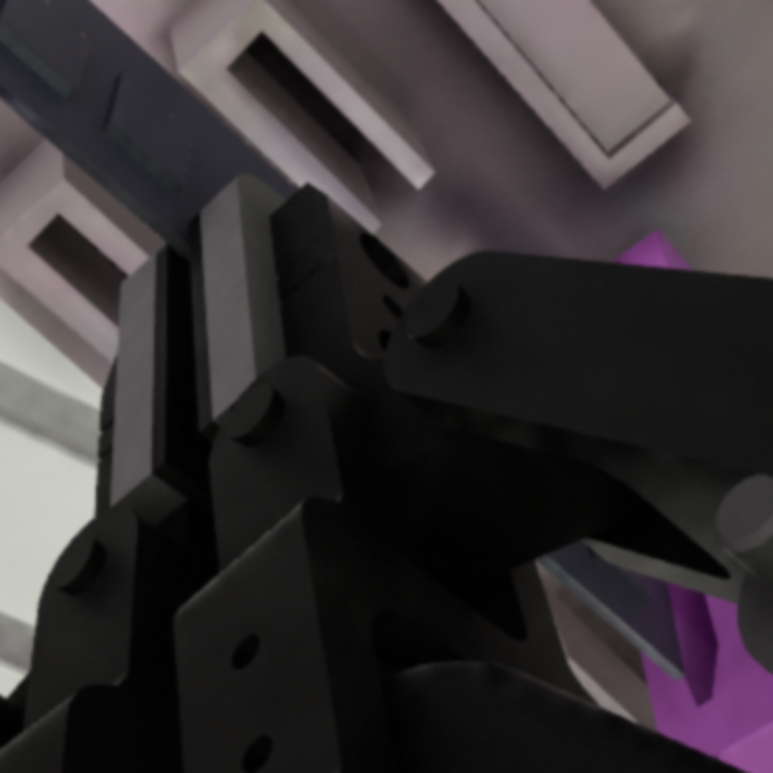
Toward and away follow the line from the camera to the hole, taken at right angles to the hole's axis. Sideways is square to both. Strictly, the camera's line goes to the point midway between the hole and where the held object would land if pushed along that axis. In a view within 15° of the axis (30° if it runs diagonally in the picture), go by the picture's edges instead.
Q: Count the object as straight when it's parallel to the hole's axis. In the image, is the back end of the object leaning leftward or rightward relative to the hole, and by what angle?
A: Leftward, 3°
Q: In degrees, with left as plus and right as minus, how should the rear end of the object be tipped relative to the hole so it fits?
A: -3°
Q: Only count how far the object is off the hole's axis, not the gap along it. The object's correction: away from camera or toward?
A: Away from the camera.
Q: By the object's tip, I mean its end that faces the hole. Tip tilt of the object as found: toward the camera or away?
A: As found, the tip is tilted 2° toward the camera.
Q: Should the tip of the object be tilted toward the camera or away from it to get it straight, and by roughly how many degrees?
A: Away from the camera, 2°
